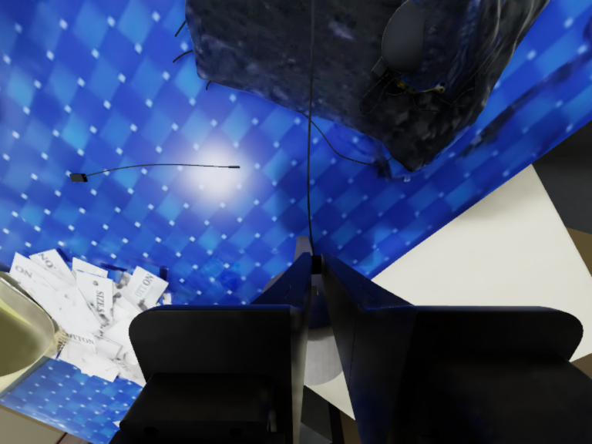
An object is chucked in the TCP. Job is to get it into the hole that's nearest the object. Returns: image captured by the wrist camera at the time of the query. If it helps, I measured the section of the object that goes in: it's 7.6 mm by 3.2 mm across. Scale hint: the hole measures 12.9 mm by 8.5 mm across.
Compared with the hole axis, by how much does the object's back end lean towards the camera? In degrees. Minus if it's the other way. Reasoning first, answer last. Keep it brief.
If it were straight, the object would be seen about 55° from end-on
It's seen about 47° from end-on
Its back end leans 55 - 47 = 8° towards the camera, so its leading end points away from the camera
=> 8

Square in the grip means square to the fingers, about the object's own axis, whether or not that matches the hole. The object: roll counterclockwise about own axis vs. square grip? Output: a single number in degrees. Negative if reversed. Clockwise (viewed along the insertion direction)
3

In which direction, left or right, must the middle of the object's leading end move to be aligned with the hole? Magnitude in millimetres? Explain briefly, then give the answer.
Leading end at [315, 272], hole at [306, 291]
Gap along the axis ≈ 10.8 mm
Pushed straight in, it lands at [315, 288]
Its miss has a component of 9.6 px right
Scale that way ≈ 1.73 px/mm
Offset = 9.6 / 1.73 = 5.5 mm
=> left, 5.5 mm

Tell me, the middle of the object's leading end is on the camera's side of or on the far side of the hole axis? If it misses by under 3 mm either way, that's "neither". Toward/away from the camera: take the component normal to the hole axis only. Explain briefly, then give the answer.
Leading end at [315, 272], hole at [306, 291]
Gap along the axis ≈ 10.8 mm
Pushed straight in, it lands at [315, 288]
Its miss has a component of 2.4 px away from the camera
Scale that way ≈ 1.17 px/mm
Offset = 2.4 / 1.17 = 2.1 mm
=> neither

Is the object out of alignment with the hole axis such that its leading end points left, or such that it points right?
left
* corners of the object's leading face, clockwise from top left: [308, 271], [321, 270], [322, 274], [309, 275]
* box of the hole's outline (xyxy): [295, 285, 318, 296]
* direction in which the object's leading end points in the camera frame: [0.02, 0.88, 0.48]
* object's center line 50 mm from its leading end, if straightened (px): [311, 183]
